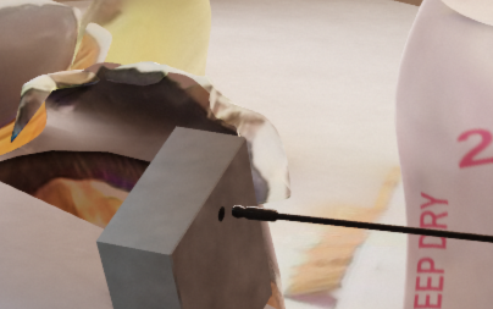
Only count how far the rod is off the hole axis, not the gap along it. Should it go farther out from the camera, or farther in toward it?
Farther out from the camera, 7 mm.
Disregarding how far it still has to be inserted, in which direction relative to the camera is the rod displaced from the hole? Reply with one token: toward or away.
toward
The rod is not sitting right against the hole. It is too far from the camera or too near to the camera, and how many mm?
Too near to the camera, by 7 mm.
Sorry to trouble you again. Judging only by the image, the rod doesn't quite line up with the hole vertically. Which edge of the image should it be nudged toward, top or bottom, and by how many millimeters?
Bottom, 1 mm
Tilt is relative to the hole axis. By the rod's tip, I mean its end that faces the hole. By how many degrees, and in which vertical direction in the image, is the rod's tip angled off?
3° down
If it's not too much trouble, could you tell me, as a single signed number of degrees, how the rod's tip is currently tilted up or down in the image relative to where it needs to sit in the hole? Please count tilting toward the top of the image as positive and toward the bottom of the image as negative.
-3°
